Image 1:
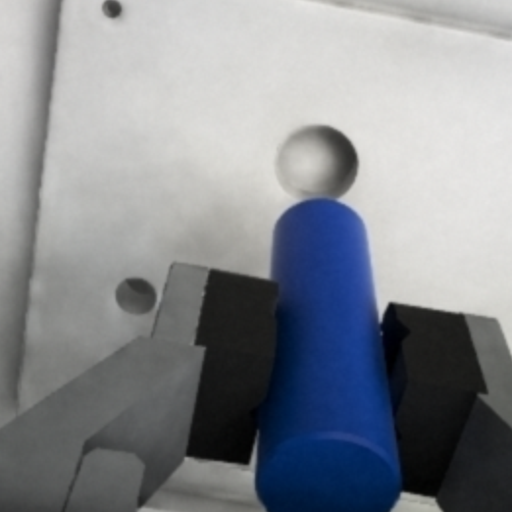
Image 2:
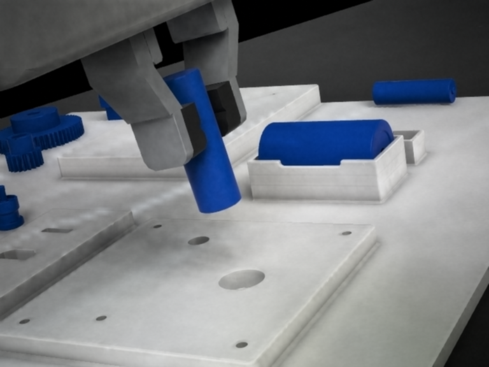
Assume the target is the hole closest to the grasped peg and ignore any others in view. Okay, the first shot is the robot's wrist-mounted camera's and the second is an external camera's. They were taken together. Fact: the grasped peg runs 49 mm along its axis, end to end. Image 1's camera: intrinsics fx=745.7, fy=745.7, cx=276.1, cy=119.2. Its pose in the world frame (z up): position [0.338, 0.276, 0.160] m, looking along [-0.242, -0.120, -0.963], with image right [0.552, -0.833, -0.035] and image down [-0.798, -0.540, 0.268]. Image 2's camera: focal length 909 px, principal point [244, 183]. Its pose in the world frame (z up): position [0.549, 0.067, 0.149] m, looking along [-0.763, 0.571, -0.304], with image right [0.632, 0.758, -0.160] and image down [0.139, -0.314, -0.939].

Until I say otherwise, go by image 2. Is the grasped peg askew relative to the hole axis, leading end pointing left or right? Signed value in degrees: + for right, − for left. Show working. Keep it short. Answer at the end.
Leading end at [220, 204]
30 mm back along its center line: [194, 126]
If it were straight, that would be at [206, 124]
The difference has a component of 12.3 px left
At about 2.86 px/mm, that's 12.3 / 2.86 = 4.3 mm
Its tail end leans asin(4.3 / 30) = 8° that way, so its leading end points right
=> 8
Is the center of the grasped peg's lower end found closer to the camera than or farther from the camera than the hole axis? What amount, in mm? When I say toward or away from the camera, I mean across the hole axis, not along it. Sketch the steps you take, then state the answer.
Image 2: leading end at [220, 204], hole at [241, 278]
Image 1: leading end at [319, 238], hole at [315, 165]
Let g be the gap along the axis, d the offset away from image 2's camera, and s the offset to the right in image 2
s ≈ -2.7 mm
In image 2 it looks 27.4 mm out along the axis: 0.92 g + 0.4 d = 27.4
In image 1 it looks 0.1 mm across the axis (right is positive): -0.95 d - 0.31 s = 0.1
Solving: g = 29.4 mm, d = 0.8 mm
=> Farther, 0.8 mm
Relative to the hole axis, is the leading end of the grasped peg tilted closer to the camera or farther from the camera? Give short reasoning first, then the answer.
Leading end at [220, 204]
30 mm back along its center line: [194, 126]
If it were straight, that would be at [206, 124]
The difference has a component of 1.1 px farther from the camera
At about 0.68 px/mm, that's 1.1 / 0.68 = 1.6 mm
Its tail end leans asin(1.6 / 30) = 3° that way, so its leading end points closer to the camera
=> Closer
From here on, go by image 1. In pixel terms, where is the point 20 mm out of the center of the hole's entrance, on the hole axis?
[317, 201]
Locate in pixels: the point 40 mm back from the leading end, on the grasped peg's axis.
[325, 424]
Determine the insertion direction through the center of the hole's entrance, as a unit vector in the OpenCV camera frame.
[0.04, -0.27, 0.96]
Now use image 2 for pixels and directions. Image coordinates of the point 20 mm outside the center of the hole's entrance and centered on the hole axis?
[232, 228]
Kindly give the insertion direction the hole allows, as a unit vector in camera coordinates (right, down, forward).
[0.16, 0.94, 0.30]
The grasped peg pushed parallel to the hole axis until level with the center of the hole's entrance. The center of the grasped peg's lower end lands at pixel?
[234, 279]
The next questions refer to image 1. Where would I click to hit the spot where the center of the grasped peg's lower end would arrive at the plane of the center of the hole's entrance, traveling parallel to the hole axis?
[316, 178]
